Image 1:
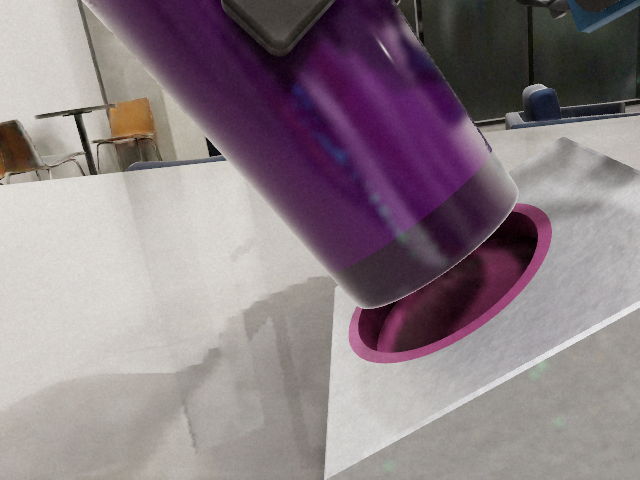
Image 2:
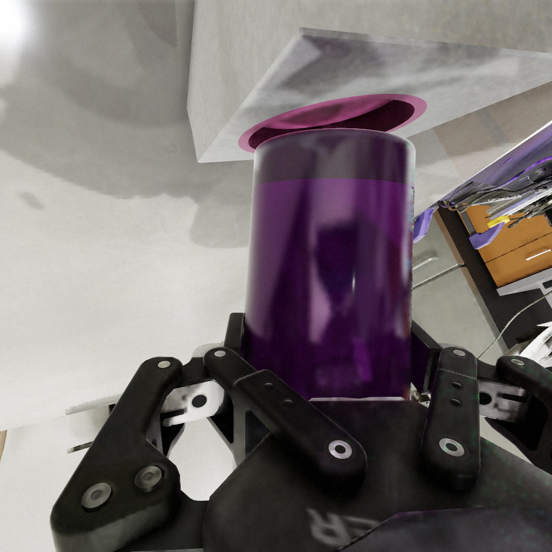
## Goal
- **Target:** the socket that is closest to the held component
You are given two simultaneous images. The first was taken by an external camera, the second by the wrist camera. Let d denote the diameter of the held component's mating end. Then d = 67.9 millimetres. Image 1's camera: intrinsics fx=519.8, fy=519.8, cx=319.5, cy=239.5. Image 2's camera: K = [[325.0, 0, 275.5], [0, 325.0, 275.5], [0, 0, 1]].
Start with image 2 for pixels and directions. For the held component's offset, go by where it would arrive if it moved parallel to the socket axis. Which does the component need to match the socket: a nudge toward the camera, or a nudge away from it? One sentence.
It needs a nudge away from the camera.

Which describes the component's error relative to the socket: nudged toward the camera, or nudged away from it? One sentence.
It's nudged toward the camera.

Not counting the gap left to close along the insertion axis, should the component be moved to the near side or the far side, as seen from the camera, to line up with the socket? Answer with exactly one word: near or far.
far

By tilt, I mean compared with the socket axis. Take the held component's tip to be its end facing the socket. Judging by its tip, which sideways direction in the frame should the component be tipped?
Left

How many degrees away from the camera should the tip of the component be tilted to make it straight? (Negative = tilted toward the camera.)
-4°

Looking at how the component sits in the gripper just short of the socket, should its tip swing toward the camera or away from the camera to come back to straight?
Its tip should swing 4° toward the camera.

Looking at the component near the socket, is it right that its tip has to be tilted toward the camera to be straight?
Yes

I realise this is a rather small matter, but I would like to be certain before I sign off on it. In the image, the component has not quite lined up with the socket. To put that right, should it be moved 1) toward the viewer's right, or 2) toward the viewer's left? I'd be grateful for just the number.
2

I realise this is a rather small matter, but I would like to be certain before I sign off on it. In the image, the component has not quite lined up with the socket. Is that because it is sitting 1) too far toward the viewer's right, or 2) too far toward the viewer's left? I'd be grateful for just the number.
1
